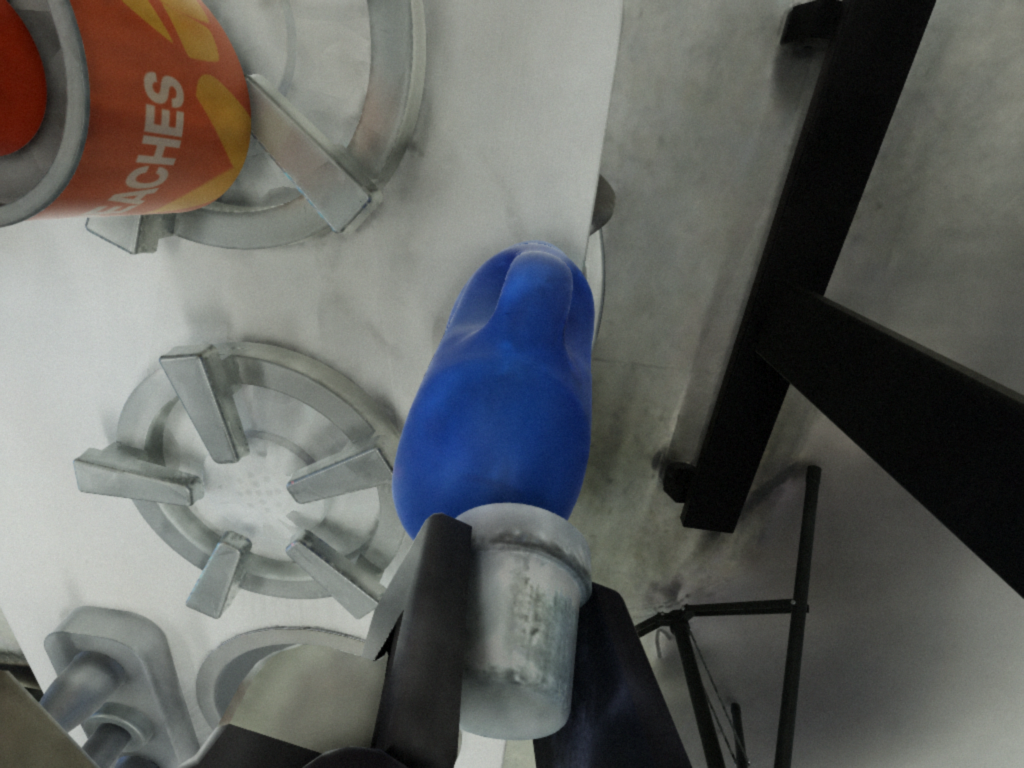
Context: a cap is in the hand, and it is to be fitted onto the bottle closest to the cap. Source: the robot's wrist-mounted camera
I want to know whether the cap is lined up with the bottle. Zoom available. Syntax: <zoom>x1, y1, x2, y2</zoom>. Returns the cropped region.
<zoom>290, 420, 610, 740</zoom>
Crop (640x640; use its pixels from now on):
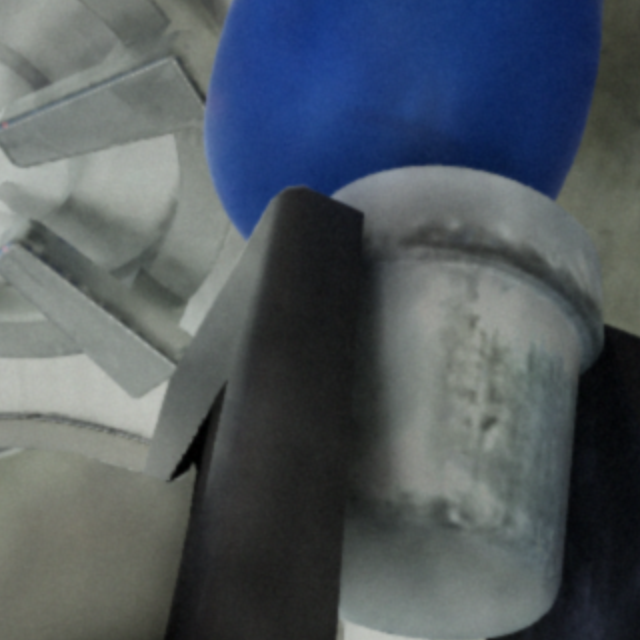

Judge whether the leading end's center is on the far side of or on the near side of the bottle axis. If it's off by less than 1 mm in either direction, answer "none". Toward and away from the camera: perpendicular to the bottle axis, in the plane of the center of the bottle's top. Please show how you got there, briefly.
Leading end at (451, 265), bottle at (378, 198)
Gap along the axis ≈ 4.1 mm
Pushed straight on, it lands at (454, 231)
Its miss has a component of 19.9 px to the far side
Scale that way ≈ 8.73 px/mm
Offset = 19.9 / 8.73 = 2.3 mm
So: far side

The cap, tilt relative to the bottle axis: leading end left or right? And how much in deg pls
1° right

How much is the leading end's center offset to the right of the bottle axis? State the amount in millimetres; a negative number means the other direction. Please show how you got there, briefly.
Leading end at (451, 265), bottle at (378, 198)
Gap along the axis ≈ 4.1 mm
Pushed straight on, it lands at (454, 231)
Its miss has a component of 81.0 px right
Scale that way ≈ 11.24 px/mm
Offset = 81.0 / 11.24 = 7.2 mm
So: 7.2

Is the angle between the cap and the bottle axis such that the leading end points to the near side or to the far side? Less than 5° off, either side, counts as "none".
near side

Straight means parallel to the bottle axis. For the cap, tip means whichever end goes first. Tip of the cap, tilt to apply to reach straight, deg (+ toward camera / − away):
-10°
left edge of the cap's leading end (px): (305, 240)
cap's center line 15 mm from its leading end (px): (429, 439)
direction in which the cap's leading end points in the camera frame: [0.11, -0.56, 0.82]
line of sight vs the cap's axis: 54°
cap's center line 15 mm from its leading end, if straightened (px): (435, 418)
